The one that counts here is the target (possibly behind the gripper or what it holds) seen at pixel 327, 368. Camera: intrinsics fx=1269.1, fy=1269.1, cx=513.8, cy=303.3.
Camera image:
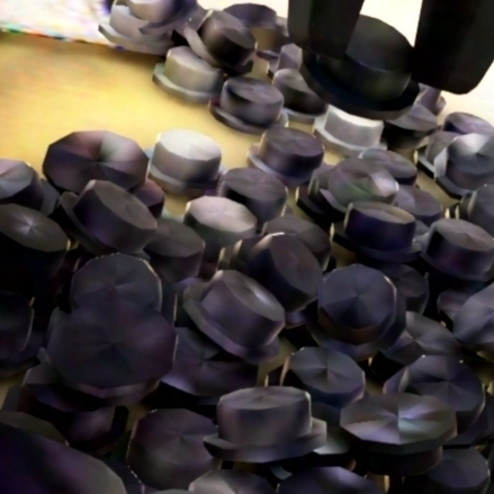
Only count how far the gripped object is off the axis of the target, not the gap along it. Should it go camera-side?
Yes.
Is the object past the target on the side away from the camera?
Yes
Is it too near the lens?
No
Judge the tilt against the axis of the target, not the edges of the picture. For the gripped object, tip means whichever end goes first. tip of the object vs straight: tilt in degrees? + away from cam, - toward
+12°
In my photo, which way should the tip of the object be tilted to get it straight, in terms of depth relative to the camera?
Toward the camera
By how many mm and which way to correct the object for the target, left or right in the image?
6.6 mm right
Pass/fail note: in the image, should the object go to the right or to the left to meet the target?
To the right
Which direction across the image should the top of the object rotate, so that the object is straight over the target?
Left
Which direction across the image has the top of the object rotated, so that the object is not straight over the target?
Right
